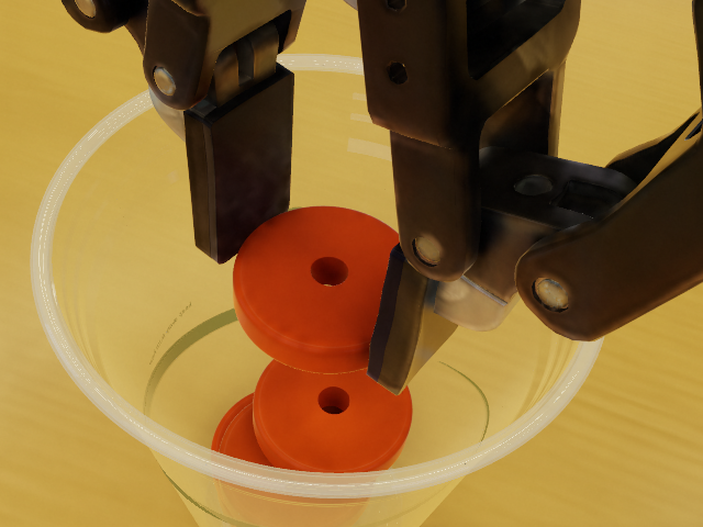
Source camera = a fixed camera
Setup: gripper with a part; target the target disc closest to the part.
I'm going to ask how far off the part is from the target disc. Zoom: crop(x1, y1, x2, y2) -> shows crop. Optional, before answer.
crop(100, 117, 510, 527)
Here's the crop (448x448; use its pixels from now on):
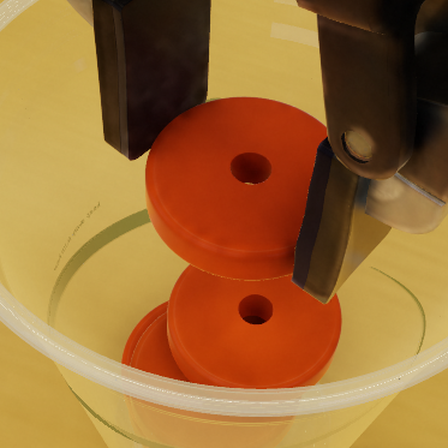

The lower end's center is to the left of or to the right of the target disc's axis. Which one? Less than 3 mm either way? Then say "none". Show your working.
Lower end at (247,198), target disc at (255,309)
Gap along the axis ≈ 34.9 mm
Pushed straight on, it lands at (237,297)
Its miss has a component of 19.2 px left
Scale that way ≈ 4.62 px/mm
Offset = 19.2 / 4.62 = 4.2 mm
Answer: left

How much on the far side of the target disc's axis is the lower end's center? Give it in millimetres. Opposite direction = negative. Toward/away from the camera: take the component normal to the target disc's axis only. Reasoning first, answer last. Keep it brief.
Lower end at (247,198), target disc at (255,309)
Gap along the axis ≈ 34.9 mm
Pushed straight on, it lands at (237,297)
Its miss has a component of 9.7 px to the far side
Scale that way ≈ 3.99 px/mm
Offset = 9.7 / 3.99 = 2.4 mm
Answer: 2.4
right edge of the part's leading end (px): (347,210)
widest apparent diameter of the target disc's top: 173 px
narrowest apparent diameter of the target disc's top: 150 px
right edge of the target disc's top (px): (342,318)
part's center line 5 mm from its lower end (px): (249,182)
